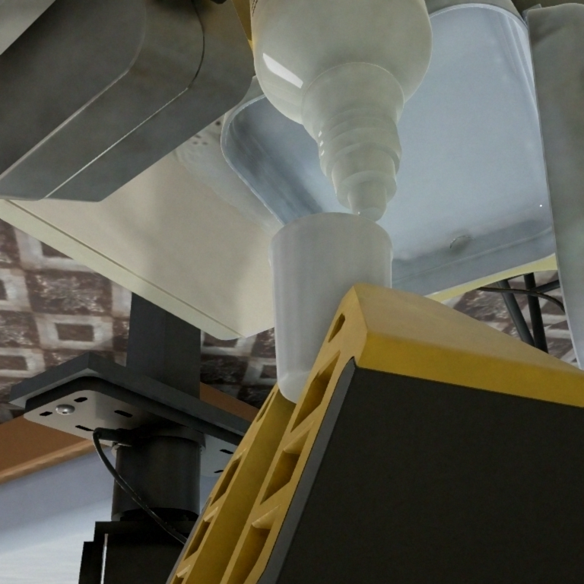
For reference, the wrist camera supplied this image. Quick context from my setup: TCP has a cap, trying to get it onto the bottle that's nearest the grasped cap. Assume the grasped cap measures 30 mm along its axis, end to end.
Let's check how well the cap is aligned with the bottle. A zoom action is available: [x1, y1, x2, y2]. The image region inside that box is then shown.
[230, 170, 430, 370]
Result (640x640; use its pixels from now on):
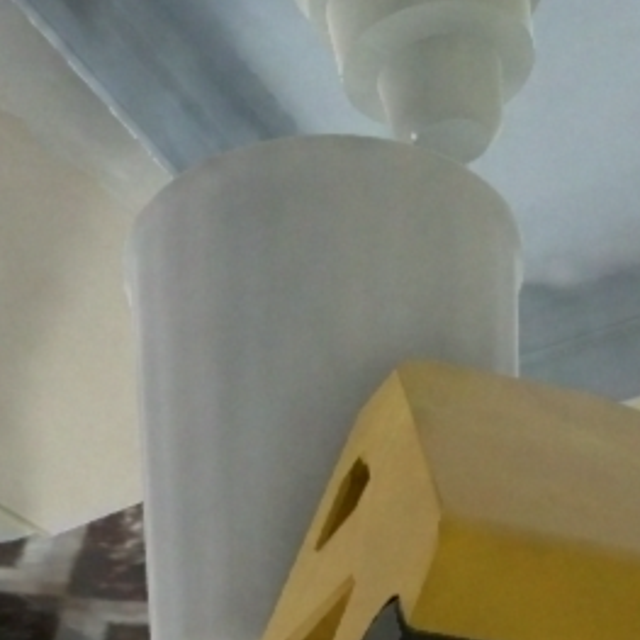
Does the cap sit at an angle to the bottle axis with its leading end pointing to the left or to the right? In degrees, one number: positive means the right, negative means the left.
+4
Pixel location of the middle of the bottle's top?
(450, 144)
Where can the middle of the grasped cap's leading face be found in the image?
(322, 254)
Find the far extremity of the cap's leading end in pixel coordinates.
(341, 360)
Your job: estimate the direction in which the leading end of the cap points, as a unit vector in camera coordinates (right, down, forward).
[0.00, -0.85, 0.53]
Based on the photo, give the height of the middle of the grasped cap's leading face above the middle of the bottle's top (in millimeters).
8.1
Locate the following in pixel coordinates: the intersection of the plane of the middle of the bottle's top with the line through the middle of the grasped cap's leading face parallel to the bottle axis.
(310, 152)
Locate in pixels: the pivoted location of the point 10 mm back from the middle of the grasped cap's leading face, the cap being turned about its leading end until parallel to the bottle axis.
(337, 390)
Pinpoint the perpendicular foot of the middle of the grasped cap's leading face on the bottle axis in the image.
(466, 246)
